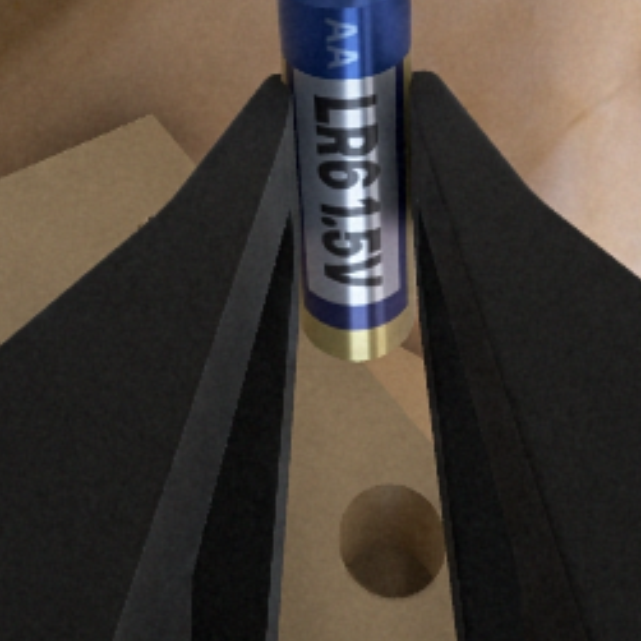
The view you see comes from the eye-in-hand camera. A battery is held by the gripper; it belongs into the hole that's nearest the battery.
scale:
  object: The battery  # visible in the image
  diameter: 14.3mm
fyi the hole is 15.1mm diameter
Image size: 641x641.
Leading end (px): (358, 317)
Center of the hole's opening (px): (392, 538)
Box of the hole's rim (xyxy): [338, 483, 446, 598]
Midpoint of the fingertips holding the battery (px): (353, 115)
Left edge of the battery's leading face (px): (301, 315)
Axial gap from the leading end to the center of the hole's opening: 41 mm
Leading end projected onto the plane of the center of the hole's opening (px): (348, 523)
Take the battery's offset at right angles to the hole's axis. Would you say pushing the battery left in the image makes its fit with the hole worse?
Yes
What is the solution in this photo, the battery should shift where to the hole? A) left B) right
B
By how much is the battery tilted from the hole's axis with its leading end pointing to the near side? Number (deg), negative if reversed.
1.1
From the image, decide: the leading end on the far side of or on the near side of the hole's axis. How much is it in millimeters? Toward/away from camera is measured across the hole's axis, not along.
Far side, 1 mm
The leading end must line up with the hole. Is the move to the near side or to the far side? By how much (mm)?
Near side, 1 mm
